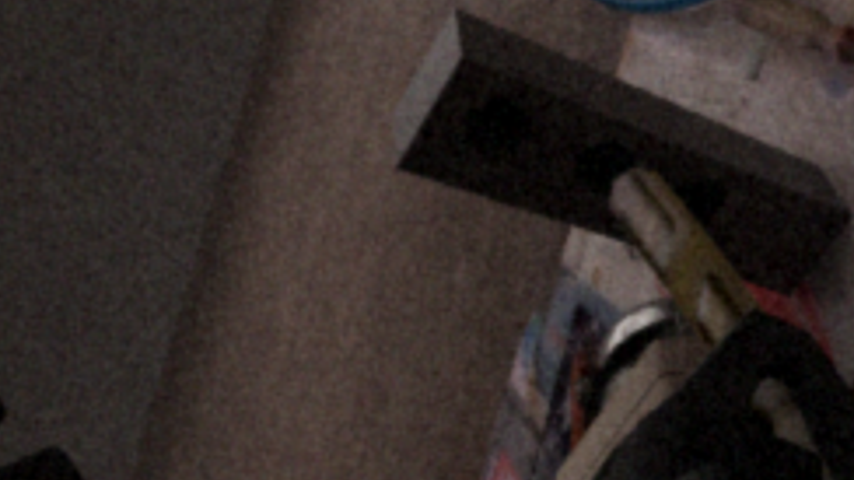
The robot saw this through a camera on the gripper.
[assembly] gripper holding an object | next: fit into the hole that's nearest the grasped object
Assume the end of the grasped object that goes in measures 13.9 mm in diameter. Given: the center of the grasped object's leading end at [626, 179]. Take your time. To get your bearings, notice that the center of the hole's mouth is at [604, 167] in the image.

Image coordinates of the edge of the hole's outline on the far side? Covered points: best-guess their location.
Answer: [612, 190]
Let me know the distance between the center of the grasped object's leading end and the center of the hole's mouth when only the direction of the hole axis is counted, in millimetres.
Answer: 14.1
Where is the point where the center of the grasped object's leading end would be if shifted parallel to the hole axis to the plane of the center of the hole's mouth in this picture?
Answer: [613, 147]
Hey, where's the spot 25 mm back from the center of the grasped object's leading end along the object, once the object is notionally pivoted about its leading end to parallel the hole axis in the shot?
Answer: [651, 245]
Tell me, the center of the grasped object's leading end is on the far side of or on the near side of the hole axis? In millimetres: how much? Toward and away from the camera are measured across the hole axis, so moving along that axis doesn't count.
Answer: 4.9 mm to the near side
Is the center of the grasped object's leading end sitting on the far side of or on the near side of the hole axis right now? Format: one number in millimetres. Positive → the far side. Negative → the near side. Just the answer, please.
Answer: -4.9
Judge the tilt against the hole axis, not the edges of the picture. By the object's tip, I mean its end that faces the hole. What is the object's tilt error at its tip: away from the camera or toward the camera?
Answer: The tip is off by 11° toward the camera.
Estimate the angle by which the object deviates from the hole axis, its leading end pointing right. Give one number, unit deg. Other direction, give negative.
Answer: -12
